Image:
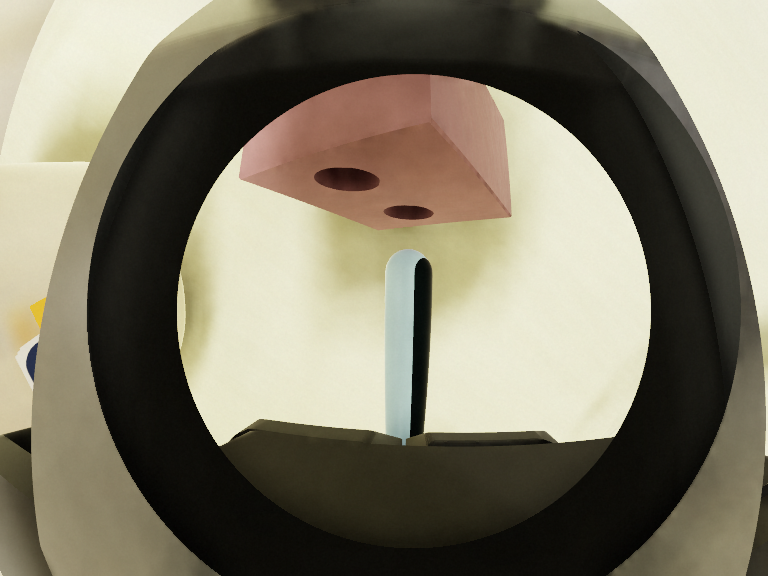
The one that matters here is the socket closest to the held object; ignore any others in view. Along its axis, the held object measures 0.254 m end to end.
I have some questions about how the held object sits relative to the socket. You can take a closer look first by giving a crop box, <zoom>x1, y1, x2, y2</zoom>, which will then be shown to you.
<zoom>250, 120, 590, 460</zoom>
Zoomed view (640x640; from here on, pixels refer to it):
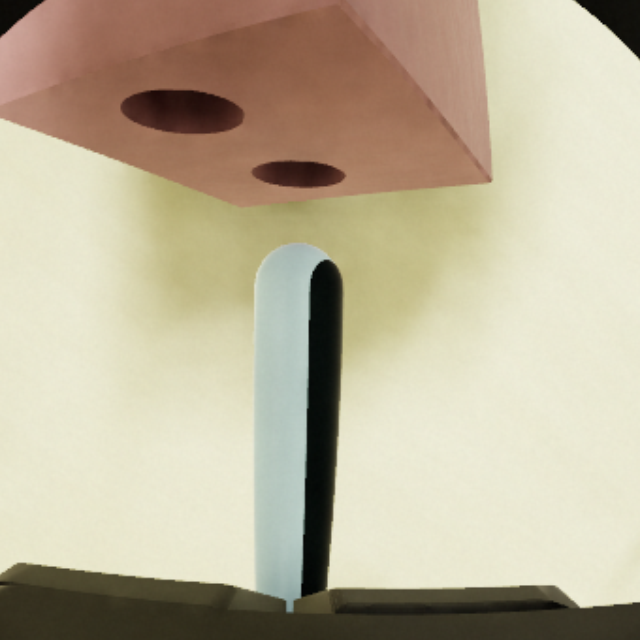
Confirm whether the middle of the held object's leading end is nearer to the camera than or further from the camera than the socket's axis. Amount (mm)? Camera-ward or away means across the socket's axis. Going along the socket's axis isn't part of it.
10 mm nearer
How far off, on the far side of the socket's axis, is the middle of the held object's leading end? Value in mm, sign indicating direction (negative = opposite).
-10
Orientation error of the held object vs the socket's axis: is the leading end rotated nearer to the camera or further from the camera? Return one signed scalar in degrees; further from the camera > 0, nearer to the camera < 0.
5
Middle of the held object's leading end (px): [299, 244]
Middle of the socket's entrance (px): [298, 175]
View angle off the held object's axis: 75 degrees
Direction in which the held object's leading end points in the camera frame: [0.04, -0.99, 0.15]
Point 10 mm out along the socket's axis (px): [298, 230]
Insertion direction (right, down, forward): [0.02, -1.00, 0.07]
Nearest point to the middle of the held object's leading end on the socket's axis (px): [297, 255]
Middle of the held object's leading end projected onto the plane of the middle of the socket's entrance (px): [300, 157]
